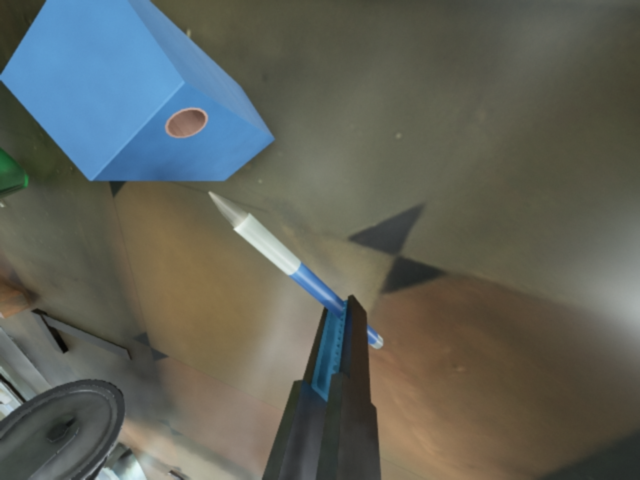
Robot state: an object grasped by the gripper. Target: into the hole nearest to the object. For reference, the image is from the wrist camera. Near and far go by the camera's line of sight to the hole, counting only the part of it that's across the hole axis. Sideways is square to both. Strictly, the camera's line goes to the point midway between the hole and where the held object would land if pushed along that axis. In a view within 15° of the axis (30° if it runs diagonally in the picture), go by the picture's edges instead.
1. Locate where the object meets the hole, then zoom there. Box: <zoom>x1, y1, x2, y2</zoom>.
<zoom>90, 70, 310, 290</zoom>
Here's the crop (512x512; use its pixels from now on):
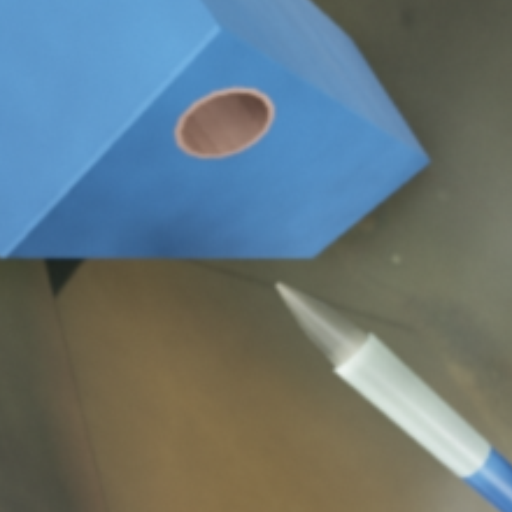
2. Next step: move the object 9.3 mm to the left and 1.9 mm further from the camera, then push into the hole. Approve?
No. That move goes the wrong way. Tilt the object's rear end 11 degrees to the left and 14 degrees nearer to the camera, pivoting on its leading end. Move the object 9.3 mm to the right and 1.9 mm further from the camera. Then push it straight in.
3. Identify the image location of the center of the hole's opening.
(227, 125)
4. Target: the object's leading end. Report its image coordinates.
(277, 283)
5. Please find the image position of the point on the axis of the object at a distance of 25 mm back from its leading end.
(384, 379)
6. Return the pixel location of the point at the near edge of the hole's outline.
(210, 98)
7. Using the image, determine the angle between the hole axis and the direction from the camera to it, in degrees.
60
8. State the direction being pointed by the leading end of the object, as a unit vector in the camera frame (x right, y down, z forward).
[-0.61, -0.66, -0.45]
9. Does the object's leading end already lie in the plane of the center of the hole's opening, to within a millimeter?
no
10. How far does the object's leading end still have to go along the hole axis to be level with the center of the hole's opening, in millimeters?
27.1 mm
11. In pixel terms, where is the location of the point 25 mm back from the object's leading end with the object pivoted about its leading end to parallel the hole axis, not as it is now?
(365, 399)
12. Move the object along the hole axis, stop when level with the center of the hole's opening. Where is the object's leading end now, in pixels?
(170, 143)
